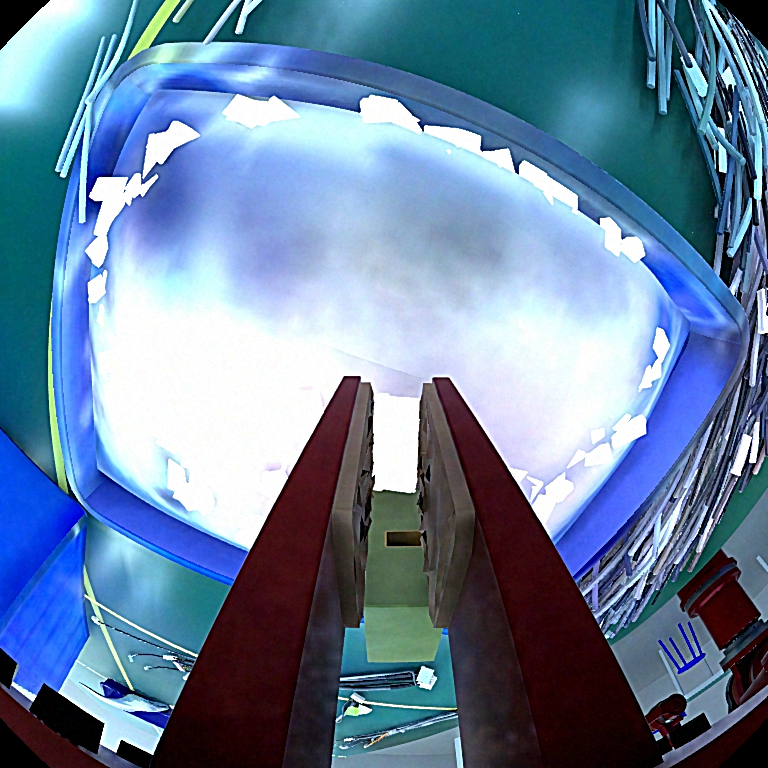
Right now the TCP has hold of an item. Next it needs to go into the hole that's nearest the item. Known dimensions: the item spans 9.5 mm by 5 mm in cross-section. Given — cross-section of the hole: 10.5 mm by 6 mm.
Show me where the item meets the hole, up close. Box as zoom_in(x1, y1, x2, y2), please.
zoom_in(180, 320, 550, 690)
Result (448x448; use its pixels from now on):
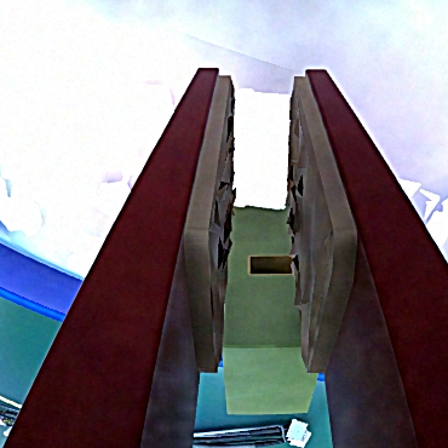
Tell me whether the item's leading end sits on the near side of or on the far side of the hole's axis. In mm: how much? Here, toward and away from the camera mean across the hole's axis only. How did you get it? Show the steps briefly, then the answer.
Leading end at (260, 203), hole at (272, 264)
Gap along the axis ≈ 27.2 mm
Pushed straight in, it lands at (258, 297)
Its miss has a component of 32.8 px to the near side
Scale that way ≈ 3.21 px/mm
Offset = 32.8 / 3.21 = 10.2 mm
Final answer: near side, 10.2 mm
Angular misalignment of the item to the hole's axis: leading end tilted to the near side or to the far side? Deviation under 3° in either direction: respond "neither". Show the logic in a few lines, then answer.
If it were straight, the item would be seen about 51° from end-on
It's seen about 63° from end-on
Its rear end leans 63 - 51 = 12° to the far side, so its leading end points to the near side
Final answer: near side
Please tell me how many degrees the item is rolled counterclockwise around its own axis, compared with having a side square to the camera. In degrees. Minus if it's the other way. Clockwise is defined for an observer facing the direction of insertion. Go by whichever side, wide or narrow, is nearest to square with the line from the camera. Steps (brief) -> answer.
Across its leading end, its midline runs from (235, 200) to (286, 207)
Square to the camera, that would run from (234, 203) to (287, 204)
So it's rolled about 14° clockwise
Final answer: -14
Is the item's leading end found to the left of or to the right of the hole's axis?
left
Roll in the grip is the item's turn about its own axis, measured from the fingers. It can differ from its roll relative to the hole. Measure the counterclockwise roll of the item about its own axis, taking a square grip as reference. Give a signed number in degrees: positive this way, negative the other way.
-16
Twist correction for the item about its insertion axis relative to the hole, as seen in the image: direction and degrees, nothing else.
counterclockwise 17°
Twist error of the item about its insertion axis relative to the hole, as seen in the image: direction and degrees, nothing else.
clockwise 17°
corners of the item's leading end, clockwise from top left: (239, 194), (289, 201), (283, 213), (231, 206)
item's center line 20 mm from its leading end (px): (263, 95)
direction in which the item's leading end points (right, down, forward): [-0.01, 0.98, 0.18]
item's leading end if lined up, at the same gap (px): (277, 172)
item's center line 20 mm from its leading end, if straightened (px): (263, 104)
